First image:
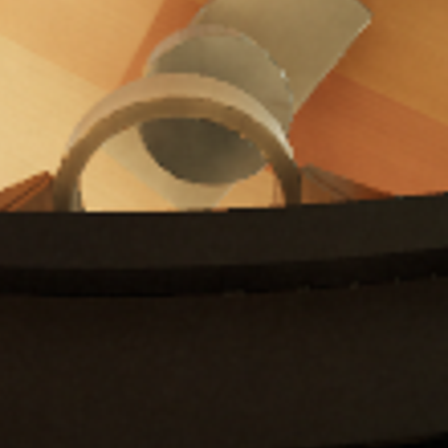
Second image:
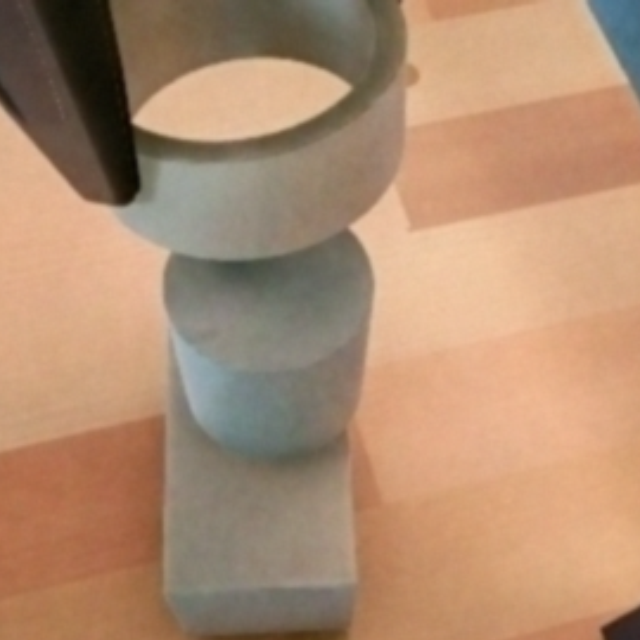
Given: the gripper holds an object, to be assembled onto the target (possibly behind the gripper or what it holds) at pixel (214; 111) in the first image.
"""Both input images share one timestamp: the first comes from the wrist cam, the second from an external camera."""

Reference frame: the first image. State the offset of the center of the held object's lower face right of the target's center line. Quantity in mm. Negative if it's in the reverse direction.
-7
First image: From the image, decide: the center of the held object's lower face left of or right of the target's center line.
Left
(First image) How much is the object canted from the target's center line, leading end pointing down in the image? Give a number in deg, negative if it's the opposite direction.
-7.2
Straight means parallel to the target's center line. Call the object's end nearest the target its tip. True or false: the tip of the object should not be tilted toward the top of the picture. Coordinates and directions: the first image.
True
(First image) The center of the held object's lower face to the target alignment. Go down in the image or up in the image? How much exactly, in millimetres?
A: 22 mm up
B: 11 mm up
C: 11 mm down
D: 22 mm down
B
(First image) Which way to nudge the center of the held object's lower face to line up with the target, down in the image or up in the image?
Up
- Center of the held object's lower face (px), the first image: (177, 184)
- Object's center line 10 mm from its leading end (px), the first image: (177, 204)
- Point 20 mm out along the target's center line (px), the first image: (220, 129)
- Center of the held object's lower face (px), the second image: (248, 142)
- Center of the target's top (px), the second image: (268, 280)
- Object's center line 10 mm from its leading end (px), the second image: (237, 76)
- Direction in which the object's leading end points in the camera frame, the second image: [0.06, 0.49, 0.87]
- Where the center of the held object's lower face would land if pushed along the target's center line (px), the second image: (253, 204)
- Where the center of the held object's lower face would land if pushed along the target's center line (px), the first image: (176, 169)
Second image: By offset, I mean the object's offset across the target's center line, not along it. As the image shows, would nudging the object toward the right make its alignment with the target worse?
No
